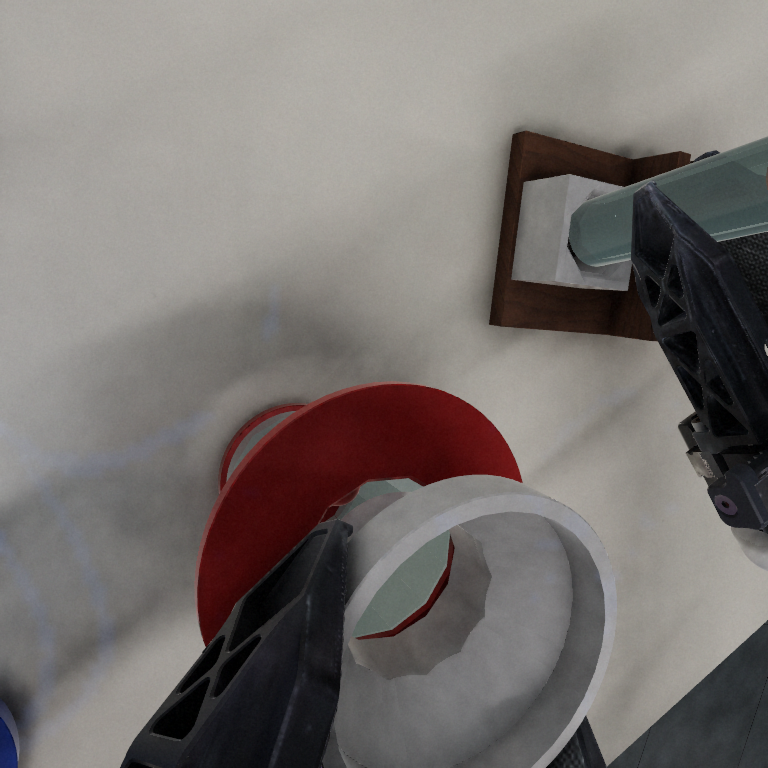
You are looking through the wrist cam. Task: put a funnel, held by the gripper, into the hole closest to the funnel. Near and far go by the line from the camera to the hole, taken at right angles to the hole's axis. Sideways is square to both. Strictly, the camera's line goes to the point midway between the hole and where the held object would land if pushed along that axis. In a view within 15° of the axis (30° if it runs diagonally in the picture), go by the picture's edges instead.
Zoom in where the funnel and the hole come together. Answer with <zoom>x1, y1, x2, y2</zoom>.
<zoom>210, 350, 550, 690</zoom>
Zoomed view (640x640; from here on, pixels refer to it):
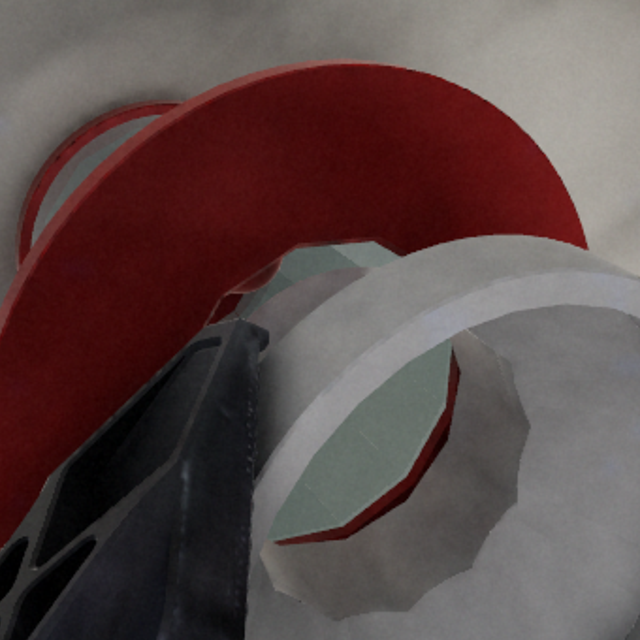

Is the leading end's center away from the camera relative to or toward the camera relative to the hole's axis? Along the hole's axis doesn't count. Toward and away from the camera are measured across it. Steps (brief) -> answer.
Leading end at (336, 411), hole at (326, 401)
Gap along the axis ≈ 7.5 mm
Pushed straight in, it lands at (310, 385)
Its miss has a component of 22.8 px toward the camera
Scale that way ≈ 6.18 px/mm
Offset = 22.8 / 6.18 = 3.7 mm
=> toward

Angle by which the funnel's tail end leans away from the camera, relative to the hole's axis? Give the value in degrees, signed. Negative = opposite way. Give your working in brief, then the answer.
If it were straight, the funnel would be seen about 38° from end-on
It's seen about 37° from end-on
Its tail end leans 38 - 37 = 1° toward the camera, so its leading end points away from the camera
=> -1

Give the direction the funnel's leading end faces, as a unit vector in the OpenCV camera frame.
[-0.43, -0.17, 0.89]

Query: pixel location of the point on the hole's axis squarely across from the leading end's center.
(353, 427)
